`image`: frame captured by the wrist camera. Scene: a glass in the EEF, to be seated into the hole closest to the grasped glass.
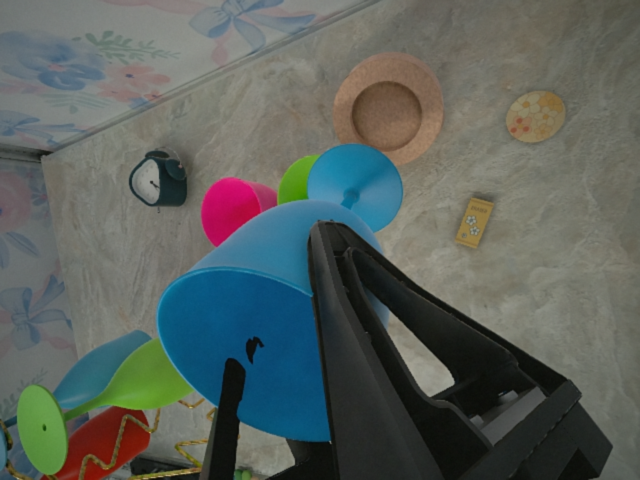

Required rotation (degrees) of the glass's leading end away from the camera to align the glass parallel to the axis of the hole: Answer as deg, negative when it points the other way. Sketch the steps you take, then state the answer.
If it were straight, the glass would be seen about 36° from end-on
It's seen about 24° from end-on
Its tail end leans 36 - 24 = 12° toward the camera, so its leading end points away from the camera
So: -12

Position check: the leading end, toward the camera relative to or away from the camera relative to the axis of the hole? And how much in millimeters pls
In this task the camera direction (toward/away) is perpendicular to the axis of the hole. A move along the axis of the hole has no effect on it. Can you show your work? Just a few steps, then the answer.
Leading end at (353, 192), hole at (384, 119)
Gap along the axis ≈ 151.5 mm
Pushed straight in, it lands at (379, 115)
Its miss has a component of 1.5 px toward the camera
Scale that way ≈ 0.9 px/mm
Offset = 1.5 / 0.9 = 1.7 mm
So: Toward, 1.7 mm
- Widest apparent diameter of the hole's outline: 73 px
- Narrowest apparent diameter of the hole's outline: 70 px
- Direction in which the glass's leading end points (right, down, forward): [0.28, -0.48, 0.83]
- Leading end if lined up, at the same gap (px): (361, 196)
